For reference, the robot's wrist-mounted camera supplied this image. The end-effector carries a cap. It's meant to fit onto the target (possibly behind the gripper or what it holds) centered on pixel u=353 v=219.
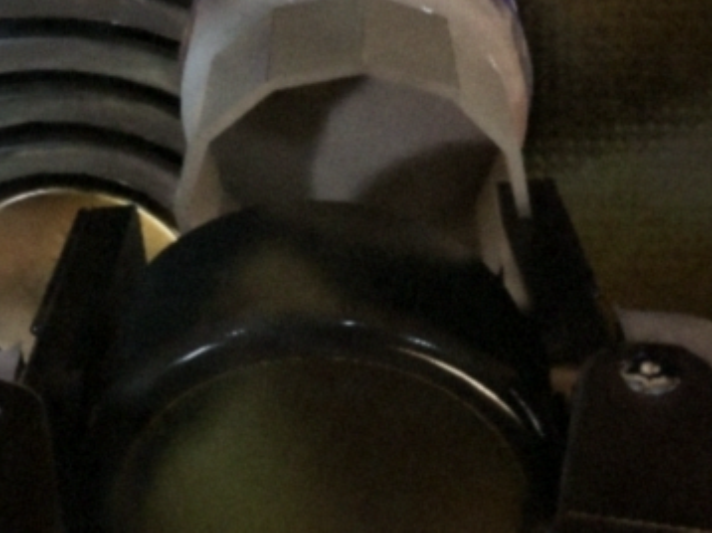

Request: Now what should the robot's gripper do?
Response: Tilt the cap's tail end 4° further from the camera, pivoting on its leading end. Shift the cap 3.7 mm to the right and 12.1 mm nearer to the camera. Then guide it straight on.
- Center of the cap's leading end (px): (318, 372)
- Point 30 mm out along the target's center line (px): (357, 423)
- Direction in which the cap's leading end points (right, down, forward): [-0.01, -0.41, 0.91]
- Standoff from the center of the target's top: 10.9 mm
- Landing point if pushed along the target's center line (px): (319, 305)
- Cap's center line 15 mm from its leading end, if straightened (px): (315, 483)
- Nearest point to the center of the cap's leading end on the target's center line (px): (354, 282)
